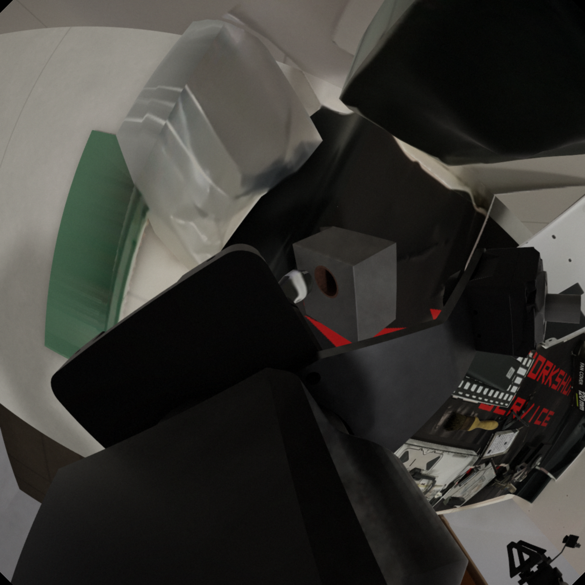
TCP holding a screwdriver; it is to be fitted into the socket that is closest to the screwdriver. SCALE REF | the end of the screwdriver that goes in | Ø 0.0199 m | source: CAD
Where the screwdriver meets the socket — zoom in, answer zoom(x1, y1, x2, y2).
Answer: zoom(250, 220, 350, 320)
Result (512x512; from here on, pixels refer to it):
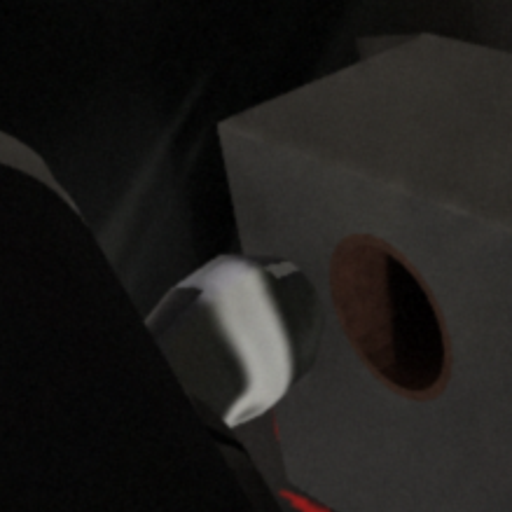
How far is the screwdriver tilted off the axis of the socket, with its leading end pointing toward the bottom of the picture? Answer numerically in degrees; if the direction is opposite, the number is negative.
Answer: -9
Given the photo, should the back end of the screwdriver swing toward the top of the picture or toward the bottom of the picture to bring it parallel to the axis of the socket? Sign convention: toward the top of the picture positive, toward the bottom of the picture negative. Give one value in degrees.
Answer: 9
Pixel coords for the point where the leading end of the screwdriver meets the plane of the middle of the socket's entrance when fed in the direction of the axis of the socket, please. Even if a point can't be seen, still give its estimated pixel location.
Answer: x=355, y=262
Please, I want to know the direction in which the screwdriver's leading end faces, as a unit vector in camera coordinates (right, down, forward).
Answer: [0.68, -0.53, 0.50]
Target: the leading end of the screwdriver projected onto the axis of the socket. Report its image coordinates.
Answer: x=319, y=356
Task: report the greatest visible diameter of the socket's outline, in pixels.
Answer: 161 px
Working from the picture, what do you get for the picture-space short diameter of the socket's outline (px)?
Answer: 85 px
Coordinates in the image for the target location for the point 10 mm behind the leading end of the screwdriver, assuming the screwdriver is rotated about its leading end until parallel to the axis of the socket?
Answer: x=226, y=329
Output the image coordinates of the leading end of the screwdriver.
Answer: x=285, y=298
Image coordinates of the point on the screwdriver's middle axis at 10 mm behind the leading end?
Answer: x=235, y=337
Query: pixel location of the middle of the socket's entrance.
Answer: x=388, y=318
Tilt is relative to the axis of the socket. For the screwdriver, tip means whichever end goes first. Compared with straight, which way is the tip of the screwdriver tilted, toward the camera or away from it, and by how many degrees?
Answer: Away from the camera, 6°
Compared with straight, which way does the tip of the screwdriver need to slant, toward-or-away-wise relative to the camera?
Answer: Toward the camera
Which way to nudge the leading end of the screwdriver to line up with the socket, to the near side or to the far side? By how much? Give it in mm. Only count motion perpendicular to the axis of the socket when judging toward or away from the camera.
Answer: near side, 0.6 mm
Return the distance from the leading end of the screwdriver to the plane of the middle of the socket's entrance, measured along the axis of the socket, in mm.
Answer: 12.5 mm
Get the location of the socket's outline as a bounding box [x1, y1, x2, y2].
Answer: [336, 244, 444, 391]
